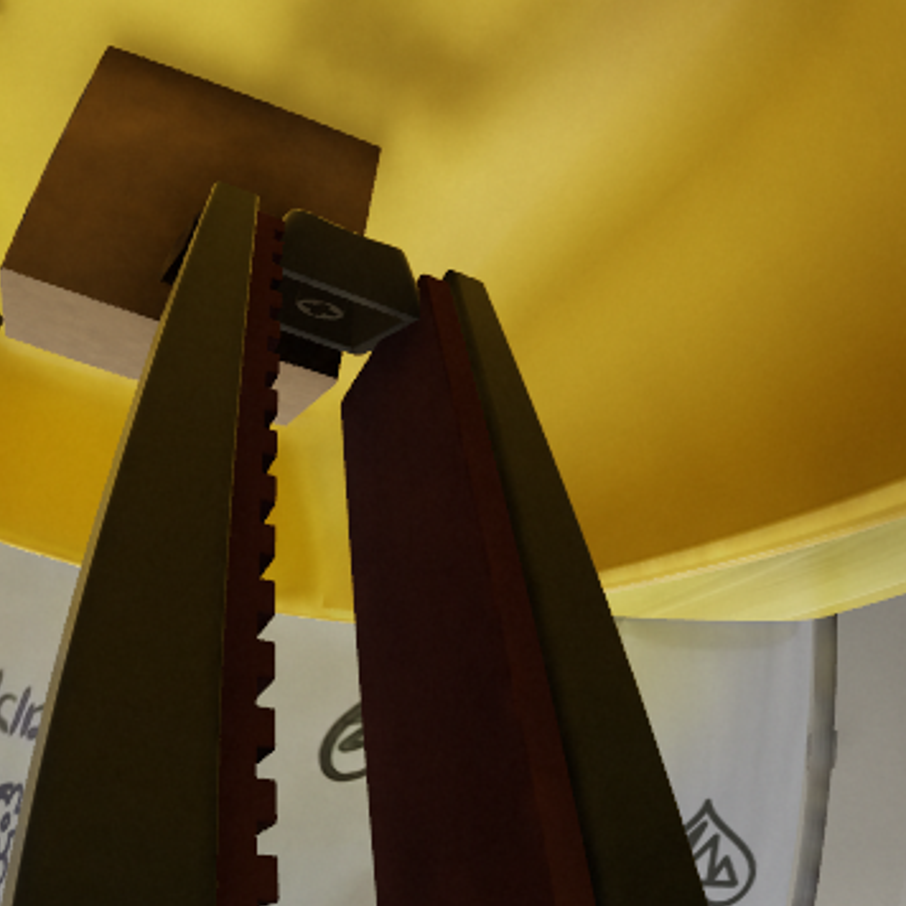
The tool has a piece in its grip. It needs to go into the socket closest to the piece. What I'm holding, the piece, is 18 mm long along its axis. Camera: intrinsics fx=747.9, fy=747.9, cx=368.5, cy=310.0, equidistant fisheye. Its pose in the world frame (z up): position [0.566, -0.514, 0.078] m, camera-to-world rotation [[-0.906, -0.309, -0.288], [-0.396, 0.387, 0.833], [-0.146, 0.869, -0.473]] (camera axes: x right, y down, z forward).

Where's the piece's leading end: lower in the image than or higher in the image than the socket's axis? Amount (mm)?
Lower, 4.8 mm
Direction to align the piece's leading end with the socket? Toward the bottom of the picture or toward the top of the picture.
Up
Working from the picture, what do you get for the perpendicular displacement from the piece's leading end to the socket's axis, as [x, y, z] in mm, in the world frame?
[7.5, 0.0, -3.7]
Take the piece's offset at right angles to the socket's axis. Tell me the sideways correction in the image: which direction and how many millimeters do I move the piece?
Left, 6.8 mm
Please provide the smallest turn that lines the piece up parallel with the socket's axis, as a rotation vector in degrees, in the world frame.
[10, 0, 2]
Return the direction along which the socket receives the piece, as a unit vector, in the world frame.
[0.00, 1.00, 0.00]
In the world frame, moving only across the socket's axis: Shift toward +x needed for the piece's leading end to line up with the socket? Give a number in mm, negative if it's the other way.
7.5
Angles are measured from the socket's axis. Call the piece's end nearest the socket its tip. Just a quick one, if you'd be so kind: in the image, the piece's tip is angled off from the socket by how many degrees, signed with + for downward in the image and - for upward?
-10°
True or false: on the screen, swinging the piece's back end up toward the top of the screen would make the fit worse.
False
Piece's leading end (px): (301, 297)
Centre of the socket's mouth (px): (242, 266)
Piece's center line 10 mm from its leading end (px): (330, 276)
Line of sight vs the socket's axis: 30°
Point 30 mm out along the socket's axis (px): (325, 127)
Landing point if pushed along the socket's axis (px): (292, 309)
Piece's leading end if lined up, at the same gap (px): (250, 252)
